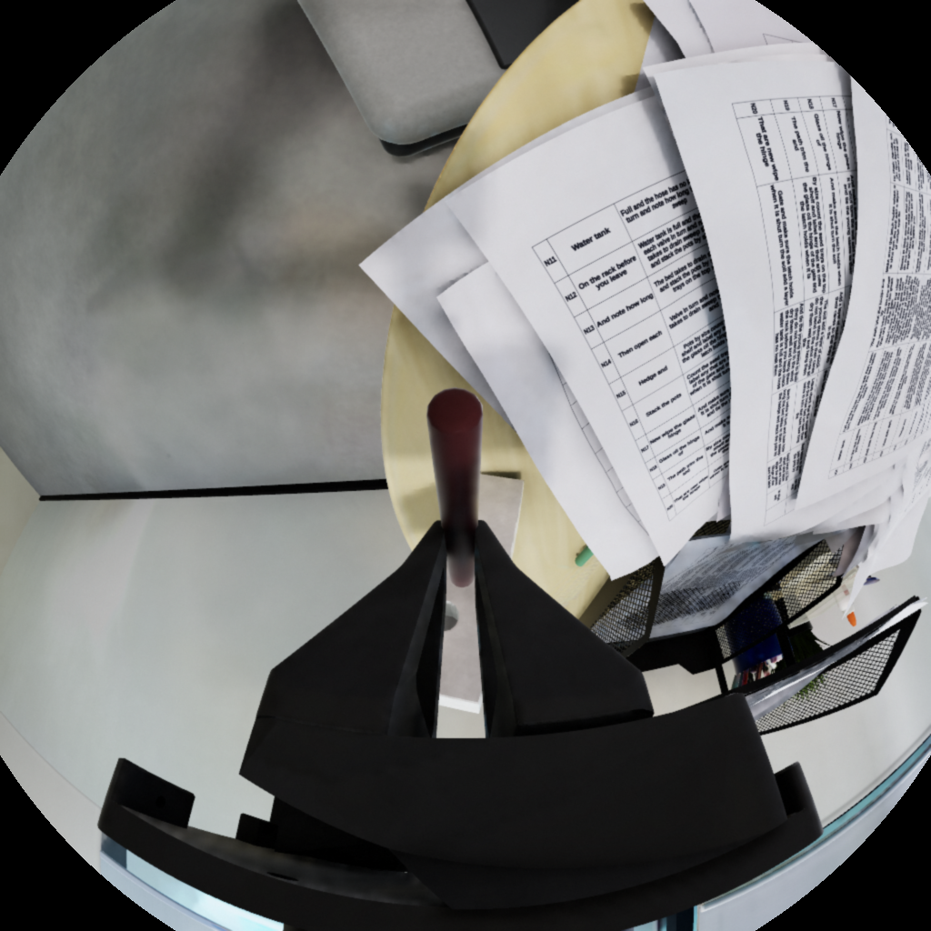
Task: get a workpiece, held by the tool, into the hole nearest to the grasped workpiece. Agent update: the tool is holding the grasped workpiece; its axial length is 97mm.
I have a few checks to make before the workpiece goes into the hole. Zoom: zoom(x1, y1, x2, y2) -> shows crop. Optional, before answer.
zoom(360, 490, 540, 670)
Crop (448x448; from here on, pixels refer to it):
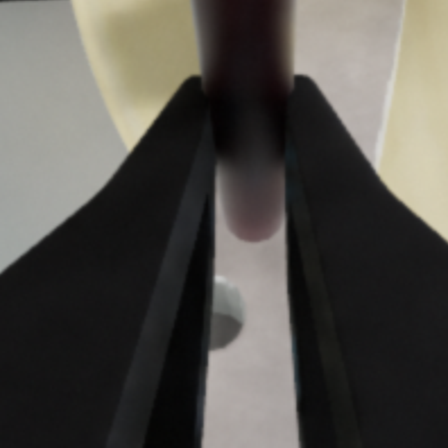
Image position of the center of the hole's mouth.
[207, 312]
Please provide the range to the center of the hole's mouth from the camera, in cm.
16.5 cm
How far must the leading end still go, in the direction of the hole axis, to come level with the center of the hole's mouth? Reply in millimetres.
16.4 mm
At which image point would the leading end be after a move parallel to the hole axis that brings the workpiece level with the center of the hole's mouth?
[257, 252]
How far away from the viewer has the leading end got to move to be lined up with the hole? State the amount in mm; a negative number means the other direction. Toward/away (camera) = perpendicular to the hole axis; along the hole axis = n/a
-10.0
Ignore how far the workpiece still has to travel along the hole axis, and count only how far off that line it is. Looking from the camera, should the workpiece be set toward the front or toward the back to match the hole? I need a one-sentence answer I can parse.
It should be set toward the front.
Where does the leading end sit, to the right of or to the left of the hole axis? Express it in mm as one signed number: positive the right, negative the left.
10.2
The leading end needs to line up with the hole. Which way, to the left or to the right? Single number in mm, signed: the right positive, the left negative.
-10.2
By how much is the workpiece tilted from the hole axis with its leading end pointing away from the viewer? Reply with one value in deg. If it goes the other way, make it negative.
9
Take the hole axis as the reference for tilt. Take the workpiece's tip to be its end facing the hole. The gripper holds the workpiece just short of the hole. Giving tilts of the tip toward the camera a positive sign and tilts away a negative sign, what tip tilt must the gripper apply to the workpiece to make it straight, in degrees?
+9°
